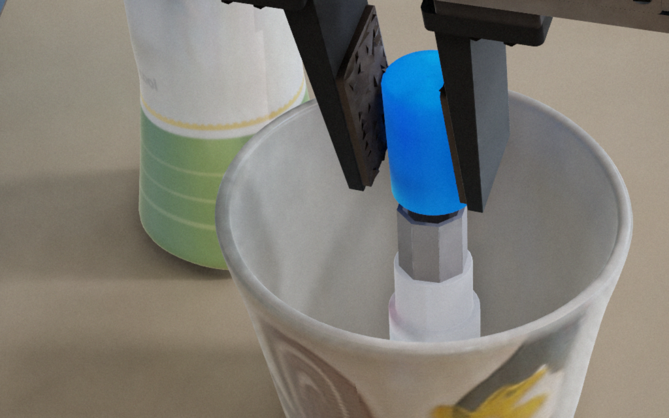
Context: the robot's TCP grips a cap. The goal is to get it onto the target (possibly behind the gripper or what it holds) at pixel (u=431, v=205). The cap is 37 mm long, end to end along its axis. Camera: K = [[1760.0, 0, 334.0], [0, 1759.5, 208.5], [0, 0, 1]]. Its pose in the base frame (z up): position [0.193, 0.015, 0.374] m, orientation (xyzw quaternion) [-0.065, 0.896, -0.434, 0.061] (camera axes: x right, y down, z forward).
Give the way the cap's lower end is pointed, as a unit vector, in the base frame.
[-0.03, -0.09, -1.00]
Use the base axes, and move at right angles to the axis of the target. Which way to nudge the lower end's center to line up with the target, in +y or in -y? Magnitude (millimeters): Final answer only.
4.9 mm +y
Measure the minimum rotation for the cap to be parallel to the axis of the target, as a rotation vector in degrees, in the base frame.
[5, -2, 0]
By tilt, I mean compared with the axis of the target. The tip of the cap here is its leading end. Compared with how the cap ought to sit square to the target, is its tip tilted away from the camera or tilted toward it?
Away from the camera
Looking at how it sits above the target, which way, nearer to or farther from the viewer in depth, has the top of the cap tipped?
Toward the viewer
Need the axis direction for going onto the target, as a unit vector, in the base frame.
[0.00, 0.00, -1.00]
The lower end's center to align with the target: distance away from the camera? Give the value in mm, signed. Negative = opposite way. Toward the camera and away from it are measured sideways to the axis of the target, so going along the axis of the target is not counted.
-4.8
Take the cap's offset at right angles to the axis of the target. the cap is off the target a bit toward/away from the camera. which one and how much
away, 4.8 mm
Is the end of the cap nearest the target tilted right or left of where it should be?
right
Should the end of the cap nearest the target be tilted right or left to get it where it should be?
left
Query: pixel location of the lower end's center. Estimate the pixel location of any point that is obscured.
[436, 185]
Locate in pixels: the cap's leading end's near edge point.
[437, 216]
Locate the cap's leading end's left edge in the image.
[391, 187]
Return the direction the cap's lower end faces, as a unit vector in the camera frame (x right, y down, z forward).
[0.09, 0.73, 0.68]
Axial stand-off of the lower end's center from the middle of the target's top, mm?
3.0 mm
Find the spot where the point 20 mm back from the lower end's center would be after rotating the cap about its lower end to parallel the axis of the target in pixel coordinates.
[434, 124]
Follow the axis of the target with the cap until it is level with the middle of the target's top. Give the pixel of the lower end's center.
[436, 194]
